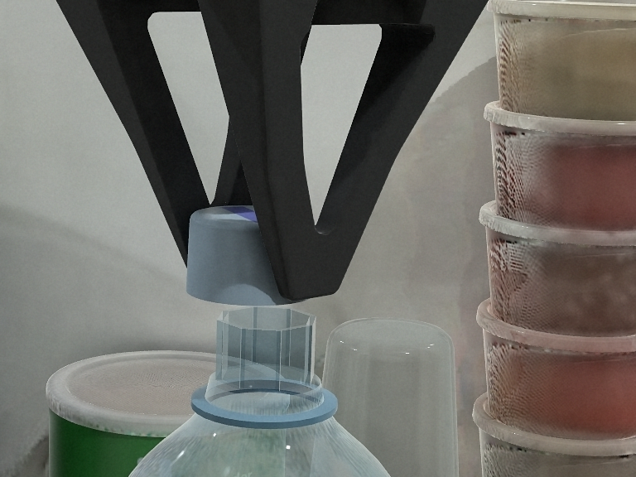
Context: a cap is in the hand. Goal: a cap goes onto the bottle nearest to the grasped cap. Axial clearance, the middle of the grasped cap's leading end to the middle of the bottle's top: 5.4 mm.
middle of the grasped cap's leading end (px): (250, 291)
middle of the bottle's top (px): (266, 317)
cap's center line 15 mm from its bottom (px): (252, 225)
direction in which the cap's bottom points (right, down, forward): [-0.04, 0.98, 0.18]
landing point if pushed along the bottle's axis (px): (249, 315)
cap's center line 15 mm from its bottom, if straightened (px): (252, 225)
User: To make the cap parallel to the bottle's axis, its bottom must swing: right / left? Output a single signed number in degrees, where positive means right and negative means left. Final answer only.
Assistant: 0
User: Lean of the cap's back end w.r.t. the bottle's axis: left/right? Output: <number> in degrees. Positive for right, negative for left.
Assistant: 0
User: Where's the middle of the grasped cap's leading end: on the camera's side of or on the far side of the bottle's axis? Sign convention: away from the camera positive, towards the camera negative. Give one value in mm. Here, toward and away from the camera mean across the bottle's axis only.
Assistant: 2.0
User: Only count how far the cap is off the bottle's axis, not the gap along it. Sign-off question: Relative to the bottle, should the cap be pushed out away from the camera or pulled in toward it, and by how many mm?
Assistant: In toward the camera, 2.0 mm
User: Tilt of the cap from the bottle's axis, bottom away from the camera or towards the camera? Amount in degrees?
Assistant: towards, 1°
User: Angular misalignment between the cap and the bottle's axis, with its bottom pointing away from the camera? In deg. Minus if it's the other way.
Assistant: -1
